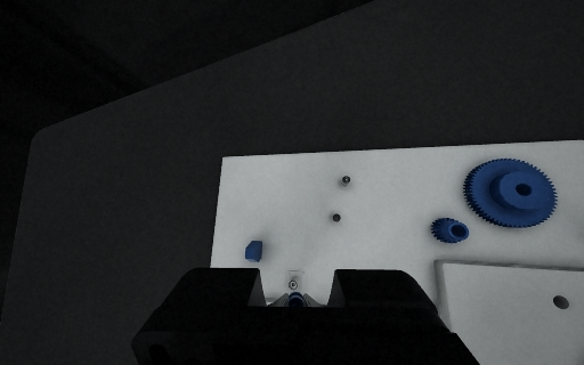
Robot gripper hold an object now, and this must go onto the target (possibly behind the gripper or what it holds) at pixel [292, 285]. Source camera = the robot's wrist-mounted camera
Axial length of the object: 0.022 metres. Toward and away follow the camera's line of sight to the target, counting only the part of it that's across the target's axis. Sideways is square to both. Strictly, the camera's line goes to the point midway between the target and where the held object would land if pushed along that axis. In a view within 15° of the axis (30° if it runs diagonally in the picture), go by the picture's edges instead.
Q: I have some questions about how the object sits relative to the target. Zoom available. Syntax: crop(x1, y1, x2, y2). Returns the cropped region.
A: crop(250, 230, 370, 350)
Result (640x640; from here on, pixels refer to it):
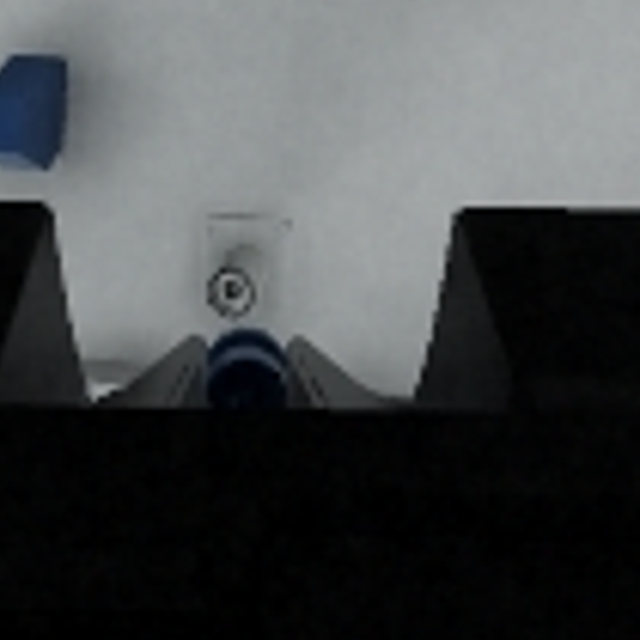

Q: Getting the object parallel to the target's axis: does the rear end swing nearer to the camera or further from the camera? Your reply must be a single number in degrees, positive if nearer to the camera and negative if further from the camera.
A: -10

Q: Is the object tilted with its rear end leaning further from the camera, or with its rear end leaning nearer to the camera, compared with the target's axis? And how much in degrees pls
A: nearer, 10°

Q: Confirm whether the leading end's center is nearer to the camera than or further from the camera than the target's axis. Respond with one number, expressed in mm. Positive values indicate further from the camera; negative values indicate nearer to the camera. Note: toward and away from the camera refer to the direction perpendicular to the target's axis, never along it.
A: 1.1
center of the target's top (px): (230, 294)
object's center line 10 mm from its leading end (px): (245, 400)
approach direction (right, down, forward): [0.20, 0.21, 0.96]
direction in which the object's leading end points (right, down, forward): [0.03, 0.31, 0.95]
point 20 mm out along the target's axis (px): (205, 335)

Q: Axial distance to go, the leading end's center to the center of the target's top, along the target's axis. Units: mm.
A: Hard to tell at this size: roughly 15 to 36 mm. A closer look would help.
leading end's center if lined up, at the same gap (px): (203, 339)
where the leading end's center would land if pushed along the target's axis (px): (268, 328)
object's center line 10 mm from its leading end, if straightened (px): (234, 407)
